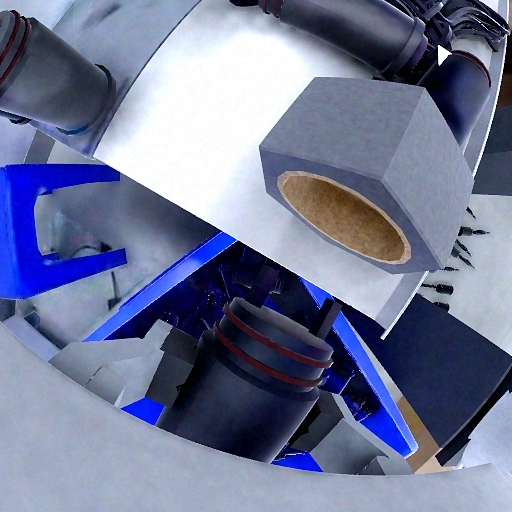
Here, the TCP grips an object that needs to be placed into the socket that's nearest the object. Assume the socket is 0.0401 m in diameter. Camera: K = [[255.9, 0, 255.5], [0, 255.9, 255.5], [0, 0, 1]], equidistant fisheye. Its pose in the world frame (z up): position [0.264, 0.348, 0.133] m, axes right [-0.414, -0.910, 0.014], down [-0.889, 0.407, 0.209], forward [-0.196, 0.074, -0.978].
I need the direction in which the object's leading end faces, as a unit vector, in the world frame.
[0.57, -0.78, -0.24]

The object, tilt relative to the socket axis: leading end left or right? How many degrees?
Left, 6°

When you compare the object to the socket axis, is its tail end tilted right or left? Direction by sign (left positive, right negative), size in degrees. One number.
-6

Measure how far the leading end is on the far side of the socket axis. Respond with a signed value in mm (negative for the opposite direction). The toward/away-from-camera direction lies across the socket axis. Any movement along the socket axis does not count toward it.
7.6

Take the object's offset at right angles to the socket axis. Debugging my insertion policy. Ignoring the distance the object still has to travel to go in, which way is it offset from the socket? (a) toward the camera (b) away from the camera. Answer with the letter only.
b

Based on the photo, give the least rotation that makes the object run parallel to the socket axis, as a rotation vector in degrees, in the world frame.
[-2, 0, -5]

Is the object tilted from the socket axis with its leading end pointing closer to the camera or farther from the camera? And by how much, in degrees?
0°

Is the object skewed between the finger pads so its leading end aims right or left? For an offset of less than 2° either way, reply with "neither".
neither
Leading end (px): [304, 285]
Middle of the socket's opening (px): [341, 222]
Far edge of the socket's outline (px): [332, 237]
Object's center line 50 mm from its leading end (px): [228, 416]
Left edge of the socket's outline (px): [282, 187]
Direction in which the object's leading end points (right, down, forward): [0.47, -0.88, 0.06]
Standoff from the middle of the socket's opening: 20.4 mm
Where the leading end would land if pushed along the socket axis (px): [338, 229]
